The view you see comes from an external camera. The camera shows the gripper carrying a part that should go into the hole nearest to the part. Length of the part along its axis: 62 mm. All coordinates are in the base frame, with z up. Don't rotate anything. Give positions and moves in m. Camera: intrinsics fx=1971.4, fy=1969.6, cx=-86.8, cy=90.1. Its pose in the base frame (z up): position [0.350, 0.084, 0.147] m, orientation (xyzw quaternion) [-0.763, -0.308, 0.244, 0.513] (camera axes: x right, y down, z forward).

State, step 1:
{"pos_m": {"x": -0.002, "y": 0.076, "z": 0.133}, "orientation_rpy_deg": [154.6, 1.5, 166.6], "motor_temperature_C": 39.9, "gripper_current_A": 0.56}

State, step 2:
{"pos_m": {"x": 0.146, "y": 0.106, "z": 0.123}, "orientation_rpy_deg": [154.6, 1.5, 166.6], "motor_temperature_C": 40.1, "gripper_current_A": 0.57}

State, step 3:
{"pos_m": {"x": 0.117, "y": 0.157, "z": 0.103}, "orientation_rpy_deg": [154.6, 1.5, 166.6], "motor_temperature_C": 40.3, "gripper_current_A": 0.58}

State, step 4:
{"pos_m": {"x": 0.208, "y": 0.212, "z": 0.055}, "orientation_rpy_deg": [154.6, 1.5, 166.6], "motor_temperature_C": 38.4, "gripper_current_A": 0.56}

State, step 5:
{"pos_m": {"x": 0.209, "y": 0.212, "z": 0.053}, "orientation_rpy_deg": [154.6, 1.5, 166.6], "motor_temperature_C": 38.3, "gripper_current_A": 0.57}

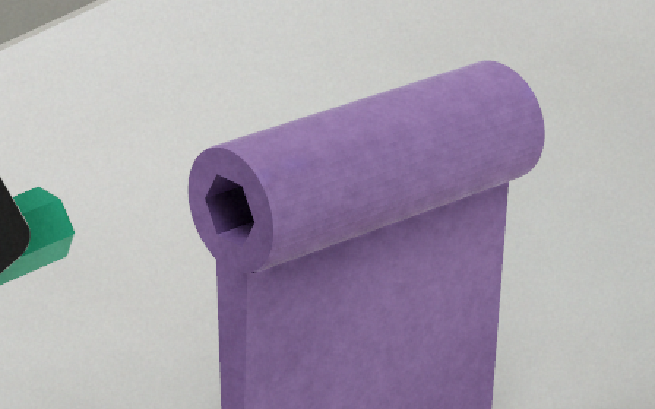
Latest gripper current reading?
0.57 A
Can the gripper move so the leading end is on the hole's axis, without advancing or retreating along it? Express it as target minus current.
{"x": -0.003, "y": 0.001, "z": -0.008}
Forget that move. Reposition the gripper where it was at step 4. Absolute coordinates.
{"x": 0.208, "y": 0.212, "z": 0.055}
